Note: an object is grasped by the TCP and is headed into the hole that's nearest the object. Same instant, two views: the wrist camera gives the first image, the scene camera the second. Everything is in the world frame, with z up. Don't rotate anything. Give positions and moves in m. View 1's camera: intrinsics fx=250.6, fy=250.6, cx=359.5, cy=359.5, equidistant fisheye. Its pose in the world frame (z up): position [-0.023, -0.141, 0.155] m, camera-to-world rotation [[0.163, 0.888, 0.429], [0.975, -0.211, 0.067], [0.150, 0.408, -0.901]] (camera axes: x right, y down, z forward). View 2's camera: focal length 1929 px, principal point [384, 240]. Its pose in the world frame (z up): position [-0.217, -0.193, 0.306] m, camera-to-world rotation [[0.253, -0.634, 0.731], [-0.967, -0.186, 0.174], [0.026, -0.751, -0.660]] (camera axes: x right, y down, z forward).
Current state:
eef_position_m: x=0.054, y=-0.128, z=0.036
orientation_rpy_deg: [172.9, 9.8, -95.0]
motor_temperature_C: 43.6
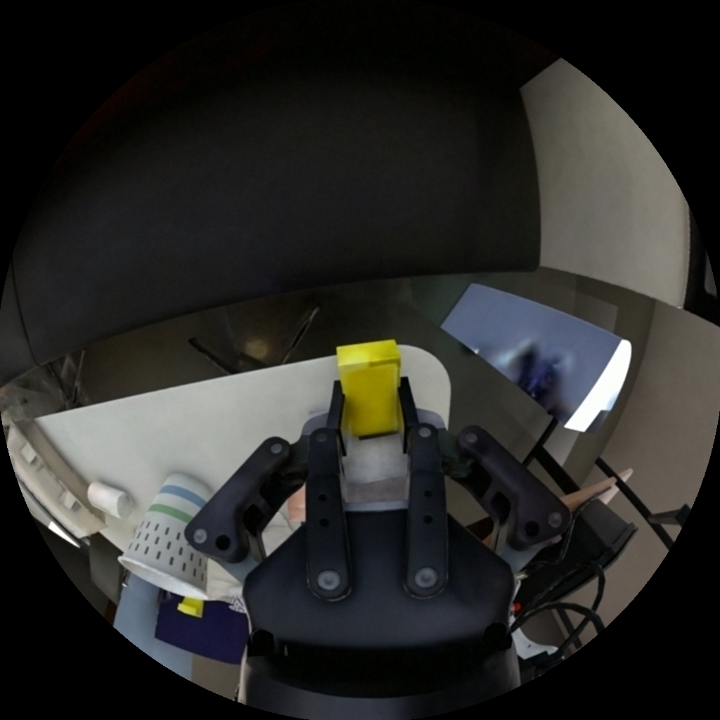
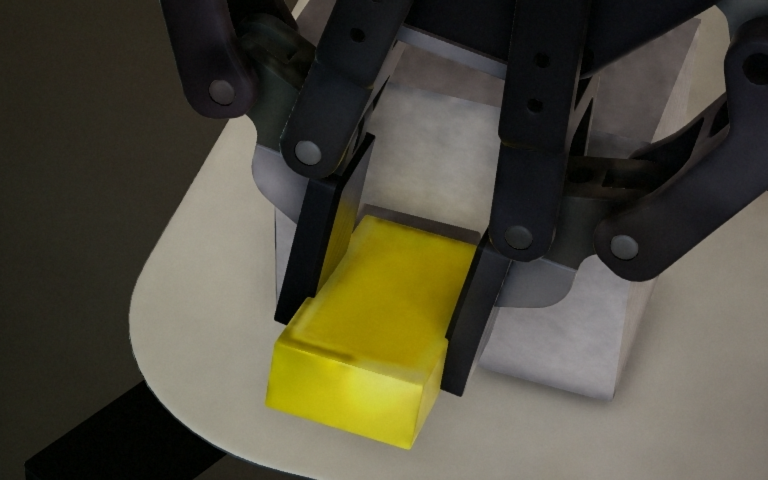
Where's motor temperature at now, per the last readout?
43.6 C

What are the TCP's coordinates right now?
x=0.054, y=-0.128, z=0.036

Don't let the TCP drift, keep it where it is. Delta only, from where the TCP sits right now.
x=0.000, y=0.000, z=0.000
